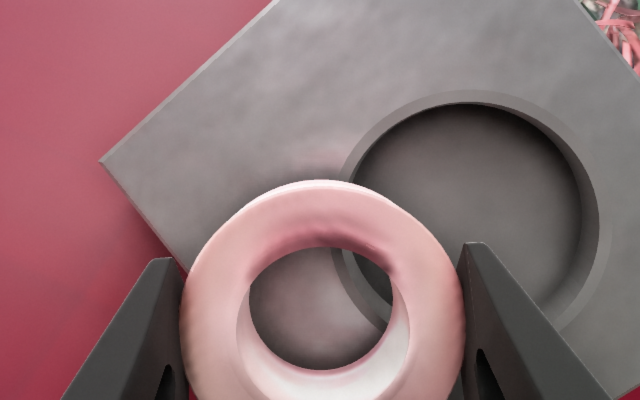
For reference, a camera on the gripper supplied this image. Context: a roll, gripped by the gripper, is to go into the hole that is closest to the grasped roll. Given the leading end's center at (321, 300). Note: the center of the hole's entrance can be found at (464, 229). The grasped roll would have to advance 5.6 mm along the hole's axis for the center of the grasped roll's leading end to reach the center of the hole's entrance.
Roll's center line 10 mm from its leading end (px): (322, 316)
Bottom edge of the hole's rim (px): (460, 350)
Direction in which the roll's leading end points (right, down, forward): [-0.01, -0.09, 1.00]
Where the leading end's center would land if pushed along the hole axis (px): (325, 291)

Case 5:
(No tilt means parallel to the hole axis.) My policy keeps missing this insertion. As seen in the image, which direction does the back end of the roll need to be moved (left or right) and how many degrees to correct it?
Left, 11 degrees

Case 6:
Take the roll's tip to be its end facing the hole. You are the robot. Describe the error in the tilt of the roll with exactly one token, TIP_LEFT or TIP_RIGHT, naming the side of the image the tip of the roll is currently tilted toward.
TIP_LEFT

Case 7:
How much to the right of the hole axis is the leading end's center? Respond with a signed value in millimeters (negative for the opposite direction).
-26

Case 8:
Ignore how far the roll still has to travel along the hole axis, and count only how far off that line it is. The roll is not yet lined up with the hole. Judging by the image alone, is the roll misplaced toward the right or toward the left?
Toward the left

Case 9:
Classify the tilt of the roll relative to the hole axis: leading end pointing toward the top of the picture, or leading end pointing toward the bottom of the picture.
Down

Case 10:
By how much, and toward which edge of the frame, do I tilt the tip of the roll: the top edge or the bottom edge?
2° toward the top edge

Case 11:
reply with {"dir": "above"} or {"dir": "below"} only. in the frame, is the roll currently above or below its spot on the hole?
{"dir": "below"}

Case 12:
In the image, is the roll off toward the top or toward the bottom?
Bottom
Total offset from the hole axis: 29 mm
